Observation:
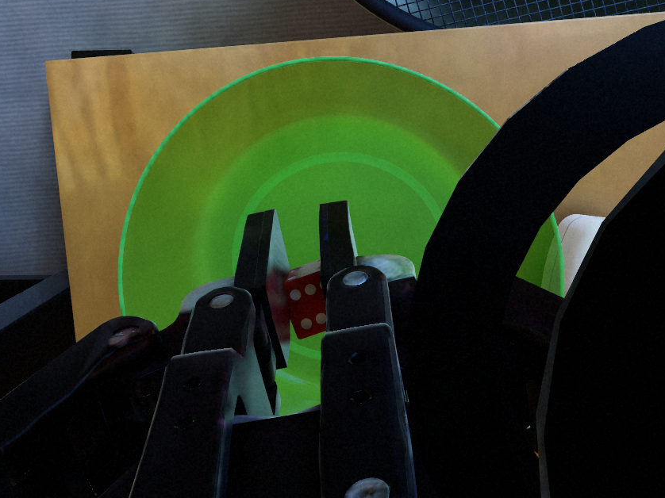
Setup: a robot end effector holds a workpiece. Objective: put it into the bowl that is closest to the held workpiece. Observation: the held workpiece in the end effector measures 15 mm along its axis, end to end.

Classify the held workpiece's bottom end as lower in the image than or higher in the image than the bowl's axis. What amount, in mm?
0.4 mm higher

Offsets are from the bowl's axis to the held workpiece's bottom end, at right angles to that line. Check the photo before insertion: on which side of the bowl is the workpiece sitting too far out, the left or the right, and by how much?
The left, 5.2 mm

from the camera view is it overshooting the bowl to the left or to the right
to the left

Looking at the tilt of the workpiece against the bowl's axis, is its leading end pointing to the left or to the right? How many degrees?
0°

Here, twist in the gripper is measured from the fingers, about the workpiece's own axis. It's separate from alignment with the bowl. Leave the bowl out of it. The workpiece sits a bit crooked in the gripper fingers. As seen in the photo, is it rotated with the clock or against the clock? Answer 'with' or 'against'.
against

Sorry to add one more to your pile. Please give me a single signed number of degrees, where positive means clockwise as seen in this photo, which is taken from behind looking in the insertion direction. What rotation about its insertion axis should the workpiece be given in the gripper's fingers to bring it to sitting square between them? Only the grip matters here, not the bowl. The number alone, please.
10

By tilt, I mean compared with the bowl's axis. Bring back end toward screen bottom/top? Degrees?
Toward screen top, 2°

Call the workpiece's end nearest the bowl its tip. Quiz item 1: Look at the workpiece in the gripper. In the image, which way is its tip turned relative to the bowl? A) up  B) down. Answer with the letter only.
A
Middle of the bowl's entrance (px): (339, 284)
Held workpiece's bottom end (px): (318, 288)
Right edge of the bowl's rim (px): (562, 284)
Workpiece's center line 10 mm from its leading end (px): (316, 299)
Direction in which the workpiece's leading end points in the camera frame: [0.02, -0.14, 0.99]
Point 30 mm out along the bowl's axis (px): (337, 313)
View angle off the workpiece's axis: 15°

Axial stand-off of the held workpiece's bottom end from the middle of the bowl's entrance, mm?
Unclear from nearly end-on: about 0 to 22 mm. A look from the side would help.
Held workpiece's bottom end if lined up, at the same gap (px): (339, 289)
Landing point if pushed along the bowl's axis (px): (319, 282)
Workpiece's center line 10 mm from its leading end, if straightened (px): (316, 297)
